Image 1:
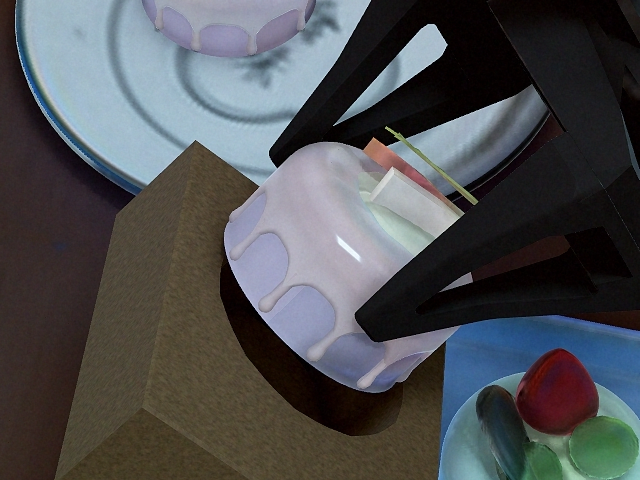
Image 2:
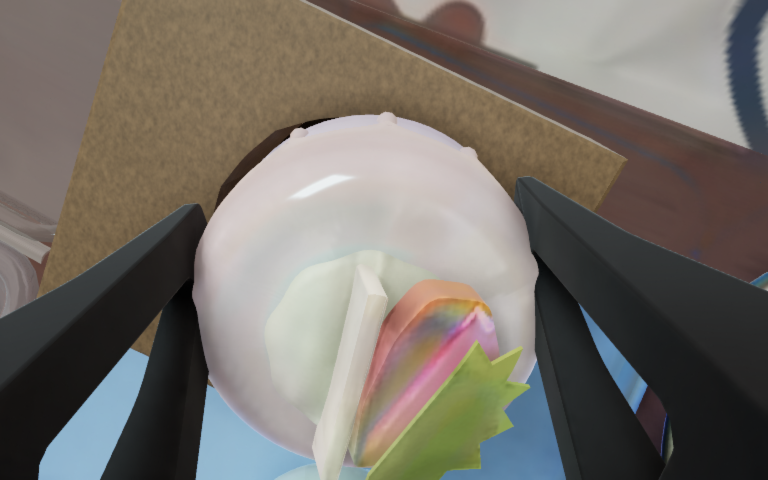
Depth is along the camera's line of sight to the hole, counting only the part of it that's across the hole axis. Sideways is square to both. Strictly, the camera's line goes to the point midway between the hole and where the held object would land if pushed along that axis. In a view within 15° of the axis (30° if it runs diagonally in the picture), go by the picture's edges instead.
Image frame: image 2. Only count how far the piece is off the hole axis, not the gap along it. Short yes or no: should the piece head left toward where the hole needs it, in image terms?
Yes

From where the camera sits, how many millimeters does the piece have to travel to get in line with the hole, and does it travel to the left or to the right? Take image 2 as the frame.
5.3 mm, to the left

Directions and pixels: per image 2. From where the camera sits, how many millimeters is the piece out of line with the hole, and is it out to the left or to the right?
5.3 mm, to the right

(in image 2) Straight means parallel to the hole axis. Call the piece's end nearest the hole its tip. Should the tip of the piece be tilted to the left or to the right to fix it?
The tip should be tilted to the right.

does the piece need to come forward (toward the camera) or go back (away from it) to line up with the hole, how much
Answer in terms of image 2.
back, 5.4 mm

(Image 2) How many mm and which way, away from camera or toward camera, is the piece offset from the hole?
5.4 mm toward the camera.
